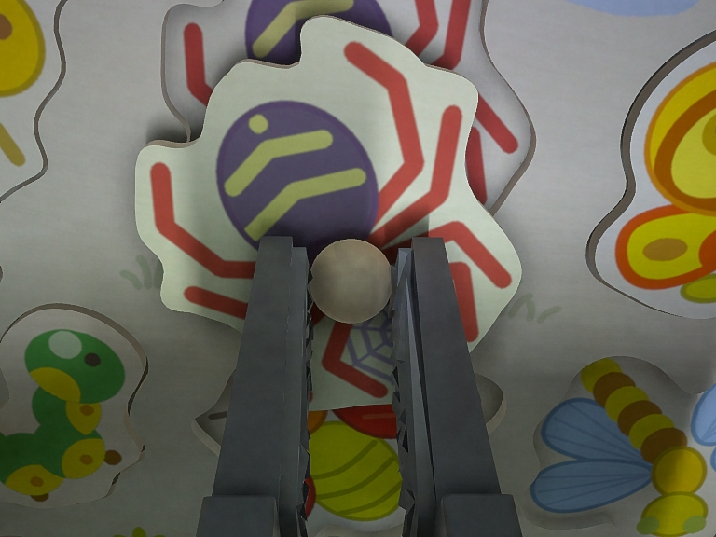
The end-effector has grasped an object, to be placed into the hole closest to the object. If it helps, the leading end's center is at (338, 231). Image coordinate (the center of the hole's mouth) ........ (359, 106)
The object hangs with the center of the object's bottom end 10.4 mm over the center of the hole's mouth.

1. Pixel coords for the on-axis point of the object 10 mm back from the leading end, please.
(339, 255)

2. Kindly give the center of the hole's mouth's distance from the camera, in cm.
12.1 cm

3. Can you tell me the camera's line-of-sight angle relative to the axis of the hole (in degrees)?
13

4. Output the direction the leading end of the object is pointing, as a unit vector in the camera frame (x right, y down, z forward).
[-0.04, -0.41, 0.91]

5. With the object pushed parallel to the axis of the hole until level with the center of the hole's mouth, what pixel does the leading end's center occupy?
(337, 208)

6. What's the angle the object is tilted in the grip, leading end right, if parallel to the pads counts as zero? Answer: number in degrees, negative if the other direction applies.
-1

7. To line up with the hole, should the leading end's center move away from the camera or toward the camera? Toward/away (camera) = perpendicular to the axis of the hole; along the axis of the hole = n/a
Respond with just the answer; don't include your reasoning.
Toward
